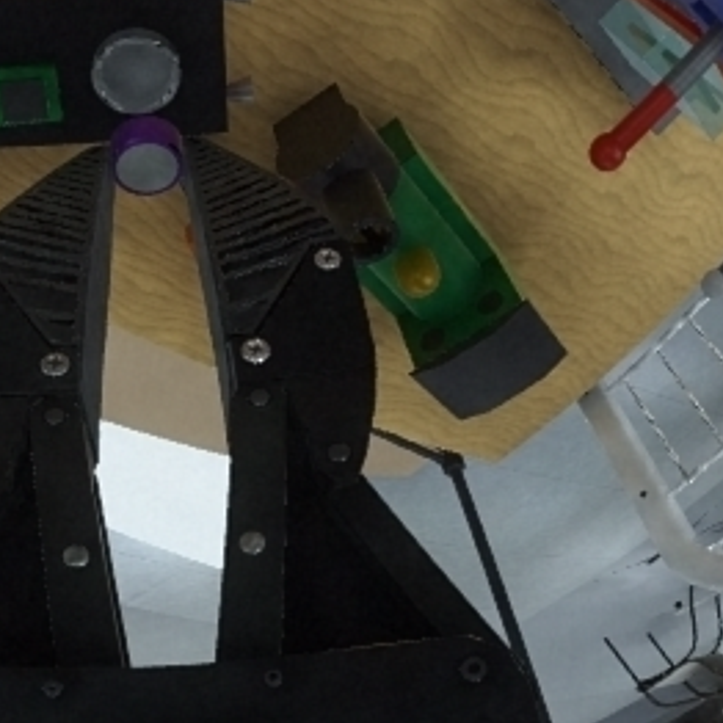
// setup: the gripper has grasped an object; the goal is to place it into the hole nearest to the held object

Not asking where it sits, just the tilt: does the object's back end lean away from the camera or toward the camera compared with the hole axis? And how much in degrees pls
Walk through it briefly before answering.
Leading end at (146, 144)
10 mm back along its center line: (147, 168)
If it were straight, that would be at (147, 167)
The difference has a component of 0.8 px away from the camera
At about 3.35 px/mm, that's 0.8 / 3.35 = 0.2 mm
Its back end leans asin(0.2 / 10) = 1° that way, so its leading end points toward the camera
So: away, 1°

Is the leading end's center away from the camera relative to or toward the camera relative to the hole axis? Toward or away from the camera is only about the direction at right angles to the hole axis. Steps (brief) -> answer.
Leading end at (146, 144), hole at (136, 77)
Gap along the axis ≈ 15.7 mm
Pushed straight in, it lands at (144, 111)
Its miss has a component of 35.0 px away from the camera
Scale that way ≈ 3.25 px/mm
Offset = 35.0 / 3.25 = 10.8 mm
So: away

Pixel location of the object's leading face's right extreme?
(182, 142)

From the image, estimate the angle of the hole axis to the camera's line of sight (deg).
29°

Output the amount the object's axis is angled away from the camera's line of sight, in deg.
35°

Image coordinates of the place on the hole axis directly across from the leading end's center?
(137, 108)
